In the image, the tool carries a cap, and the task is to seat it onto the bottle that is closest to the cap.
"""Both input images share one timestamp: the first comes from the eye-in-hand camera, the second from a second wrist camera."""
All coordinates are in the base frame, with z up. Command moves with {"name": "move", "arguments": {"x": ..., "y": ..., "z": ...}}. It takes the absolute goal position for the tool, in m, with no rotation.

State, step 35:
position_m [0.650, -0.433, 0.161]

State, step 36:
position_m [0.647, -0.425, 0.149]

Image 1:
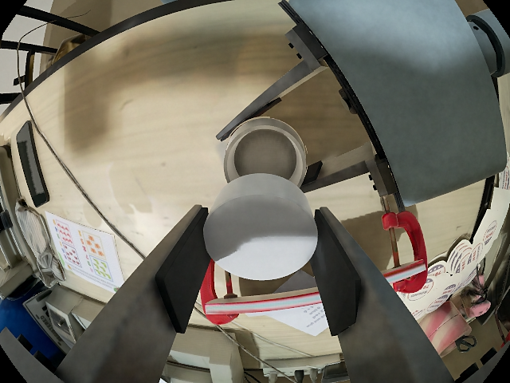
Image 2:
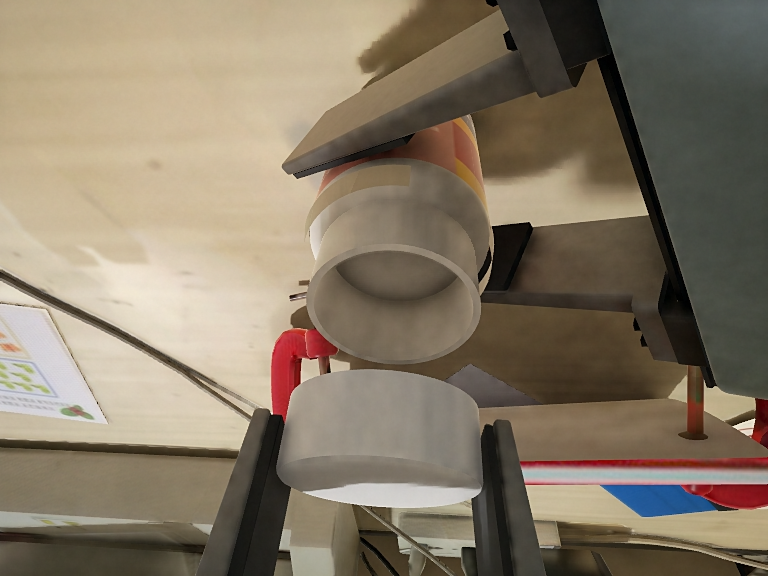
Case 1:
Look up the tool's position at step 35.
[0.650, -0.433, 0.161]

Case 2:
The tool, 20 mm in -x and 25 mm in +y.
{"name": "move", "arguments": {"x": 0.627, "y": -0.400, "z": 0.149}}
